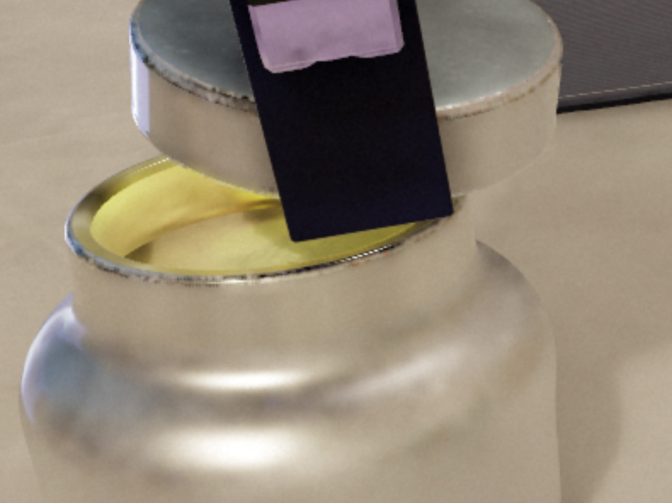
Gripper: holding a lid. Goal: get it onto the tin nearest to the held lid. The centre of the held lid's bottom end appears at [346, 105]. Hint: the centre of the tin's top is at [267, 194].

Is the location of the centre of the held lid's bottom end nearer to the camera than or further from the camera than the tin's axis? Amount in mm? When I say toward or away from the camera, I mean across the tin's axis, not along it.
further, 11.6 mm
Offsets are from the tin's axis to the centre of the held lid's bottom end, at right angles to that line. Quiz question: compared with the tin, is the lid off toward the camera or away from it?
Away from it
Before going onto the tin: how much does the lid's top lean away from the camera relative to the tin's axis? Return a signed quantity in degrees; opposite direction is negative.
-8
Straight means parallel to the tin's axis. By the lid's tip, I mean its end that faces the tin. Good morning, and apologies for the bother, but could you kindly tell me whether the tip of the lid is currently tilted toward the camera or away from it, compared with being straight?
Away
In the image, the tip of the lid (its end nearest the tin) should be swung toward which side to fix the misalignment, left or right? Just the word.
right
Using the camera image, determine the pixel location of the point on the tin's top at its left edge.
[61, 218]
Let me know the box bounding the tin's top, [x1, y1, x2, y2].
[64, 128, 467, 279]
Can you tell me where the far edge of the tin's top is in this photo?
[264, 130]
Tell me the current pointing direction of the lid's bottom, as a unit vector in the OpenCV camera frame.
[-0.07, 0.82, 0.57]
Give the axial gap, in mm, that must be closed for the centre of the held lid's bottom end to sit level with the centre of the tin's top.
8.6 mm
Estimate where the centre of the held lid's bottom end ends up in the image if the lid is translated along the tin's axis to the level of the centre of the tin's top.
[351, 158]
